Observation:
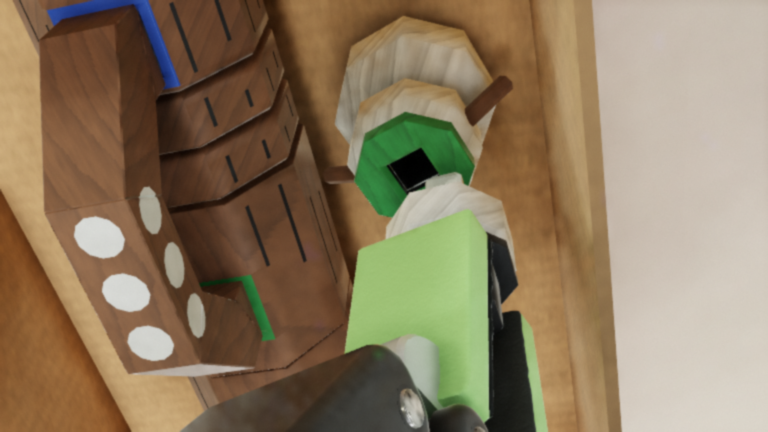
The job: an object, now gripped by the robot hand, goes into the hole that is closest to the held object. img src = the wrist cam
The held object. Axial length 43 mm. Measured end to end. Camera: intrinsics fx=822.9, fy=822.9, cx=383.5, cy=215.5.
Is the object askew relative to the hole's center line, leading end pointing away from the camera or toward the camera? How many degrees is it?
toward, 4°
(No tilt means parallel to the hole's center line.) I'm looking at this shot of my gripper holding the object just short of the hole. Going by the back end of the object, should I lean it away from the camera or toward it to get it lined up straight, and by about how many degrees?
Toward the camera, 4°
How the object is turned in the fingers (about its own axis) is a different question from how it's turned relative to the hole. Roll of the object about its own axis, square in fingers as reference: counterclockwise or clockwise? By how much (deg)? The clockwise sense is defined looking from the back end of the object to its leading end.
clockwise, 14°
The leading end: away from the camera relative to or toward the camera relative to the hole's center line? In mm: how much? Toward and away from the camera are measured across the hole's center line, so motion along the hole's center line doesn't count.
away, 2 mm
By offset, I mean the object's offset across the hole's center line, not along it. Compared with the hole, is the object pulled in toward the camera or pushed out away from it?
Pushed out
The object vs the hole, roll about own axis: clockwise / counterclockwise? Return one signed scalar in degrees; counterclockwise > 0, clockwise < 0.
-14
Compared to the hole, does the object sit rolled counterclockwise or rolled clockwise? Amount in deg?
clockwise, 14°
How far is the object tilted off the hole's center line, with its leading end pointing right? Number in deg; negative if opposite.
0
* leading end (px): (447, 183)
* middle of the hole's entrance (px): (414, 174)
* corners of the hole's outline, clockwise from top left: (382, 167), (422, 146), (445, 181), (406, 201)
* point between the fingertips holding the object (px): (440, 302)
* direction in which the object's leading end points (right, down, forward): [0.04, -0.62, 0.79]
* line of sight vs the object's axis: 36°
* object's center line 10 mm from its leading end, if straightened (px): (448, 208)
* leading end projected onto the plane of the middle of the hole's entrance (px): (447, 182)
